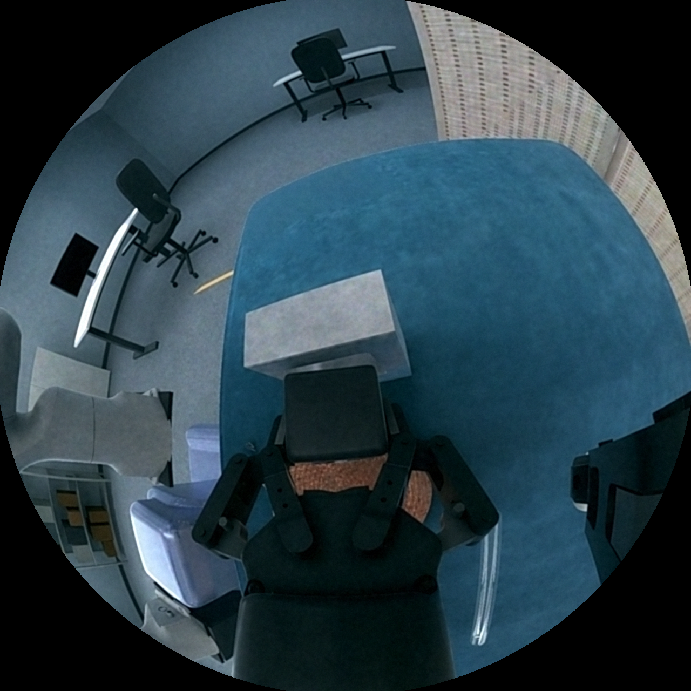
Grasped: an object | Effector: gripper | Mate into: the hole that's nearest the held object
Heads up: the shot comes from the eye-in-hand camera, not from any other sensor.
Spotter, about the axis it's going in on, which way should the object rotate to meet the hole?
Counterclockwise
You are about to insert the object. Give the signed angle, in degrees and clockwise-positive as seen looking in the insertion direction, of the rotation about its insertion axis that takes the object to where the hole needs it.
-16°
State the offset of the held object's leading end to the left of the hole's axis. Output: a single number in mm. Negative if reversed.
5
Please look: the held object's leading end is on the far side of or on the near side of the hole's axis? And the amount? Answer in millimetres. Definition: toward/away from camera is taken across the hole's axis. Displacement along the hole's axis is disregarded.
Unclear from this view: probably between 7 mm to the near side and 7 mm to the far side. A closer look or another angle would help.
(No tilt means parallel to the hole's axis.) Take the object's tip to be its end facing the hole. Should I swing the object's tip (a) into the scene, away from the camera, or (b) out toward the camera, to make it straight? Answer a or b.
b
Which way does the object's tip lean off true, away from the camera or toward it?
Away
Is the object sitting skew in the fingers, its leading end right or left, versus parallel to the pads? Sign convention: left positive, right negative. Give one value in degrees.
1
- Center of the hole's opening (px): (340, 372)
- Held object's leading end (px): (333, 382)
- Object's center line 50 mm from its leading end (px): (341, 452)
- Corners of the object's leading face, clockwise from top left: (284, 372), (372, 360), (370, 389), (306, 397)
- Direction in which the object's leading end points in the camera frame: [-0.12, -0.89, 0.45]
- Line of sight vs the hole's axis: 76°
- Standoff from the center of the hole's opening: 6 mm
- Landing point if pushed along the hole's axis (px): (332, 373)
